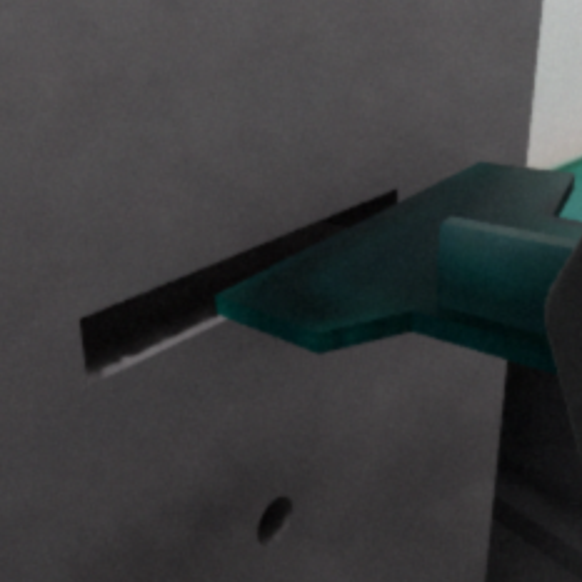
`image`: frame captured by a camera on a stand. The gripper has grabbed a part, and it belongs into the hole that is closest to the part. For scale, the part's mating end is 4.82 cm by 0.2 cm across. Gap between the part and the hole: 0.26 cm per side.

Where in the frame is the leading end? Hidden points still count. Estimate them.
(363, 225)
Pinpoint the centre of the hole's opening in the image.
(268, 270)
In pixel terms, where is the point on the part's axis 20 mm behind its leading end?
(549, 267)
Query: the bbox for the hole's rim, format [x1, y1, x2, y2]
[79, 188, 398, 386]
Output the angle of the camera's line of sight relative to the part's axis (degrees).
58.8 degrees
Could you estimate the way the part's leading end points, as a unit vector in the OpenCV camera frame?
[-0.68, -0.24, 0.69]
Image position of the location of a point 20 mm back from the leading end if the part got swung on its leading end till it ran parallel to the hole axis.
(549, 264)
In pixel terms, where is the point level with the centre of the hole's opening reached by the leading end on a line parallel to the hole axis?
(302, 212)
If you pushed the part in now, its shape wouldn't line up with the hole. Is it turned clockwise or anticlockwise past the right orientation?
It's turned anticlockwise past it.
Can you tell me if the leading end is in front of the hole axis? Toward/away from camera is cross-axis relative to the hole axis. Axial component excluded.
No
